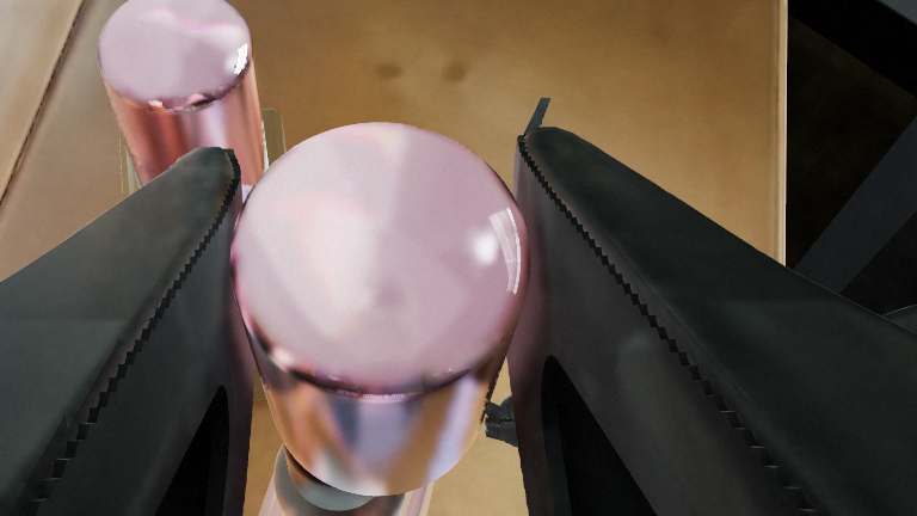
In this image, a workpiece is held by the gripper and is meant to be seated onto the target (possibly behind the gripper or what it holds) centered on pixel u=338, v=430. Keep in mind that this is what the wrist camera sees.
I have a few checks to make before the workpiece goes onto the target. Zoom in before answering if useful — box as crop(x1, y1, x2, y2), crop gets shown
crop(80, 66, 530, 516)
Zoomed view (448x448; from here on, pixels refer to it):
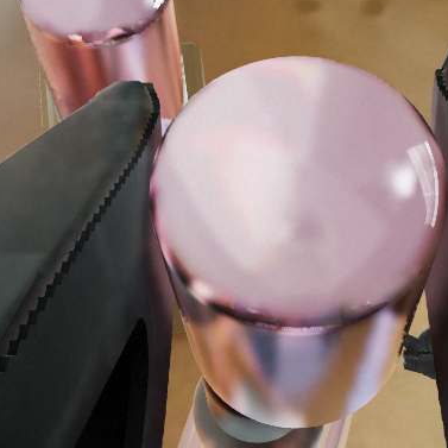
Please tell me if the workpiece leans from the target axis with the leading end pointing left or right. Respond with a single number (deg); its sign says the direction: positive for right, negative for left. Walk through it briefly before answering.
Leading end at (298, 320)
30 mm back along its center line: (300, 179)
If it were straight, that would be at (307, 153)
The difference has a component of 7.1 px left
At about 15.98 px/mm, that's 7.1 / 15.98 = 0.4 mm
Its top leans asin(0.4 / 30) = 1° that way, so its leading end points right
Answer: 1
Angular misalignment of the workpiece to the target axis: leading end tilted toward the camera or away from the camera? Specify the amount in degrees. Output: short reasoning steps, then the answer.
Leading end at (298, 320)
30 mm back along its center line: (300, 179)
If it were straight, that would be at (307, 153)
The difference has a component of 26.1 px toward the camera
At about 13.97 px/mm, that's 26.1 / 13.97 = 1.9 mm
Its top leans asin(1.9 / 30) = 4° that way, so its leading end points away from the camera
Answer: away, 4°
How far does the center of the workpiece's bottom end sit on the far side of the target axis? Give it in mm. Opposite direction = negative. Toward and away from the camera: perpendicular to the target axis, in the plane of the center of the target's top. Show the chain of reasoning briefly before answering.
Leading end at (298, 320), target at (257, 363)
Gap along the axis ≈ 17.9 mm
Pushed straight on, it lands at (294, 381)
Its miss has a component of 19.2 px toward the camera
Scale that way ≈ 9.34 px/mm
Offset = 19.2 / 9.34 = 2.1 mm
Answer: -2.1
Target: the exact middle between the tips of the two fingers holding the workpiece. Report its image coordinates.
(299, 138)
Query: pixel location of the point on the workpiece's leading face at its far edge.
(297, 221)
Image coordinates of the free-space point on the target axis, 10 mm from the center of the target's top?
(256, 330)
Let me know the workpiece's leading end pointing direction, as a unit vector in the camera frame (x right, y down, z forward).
[-0.07, 0.41, 0.91]
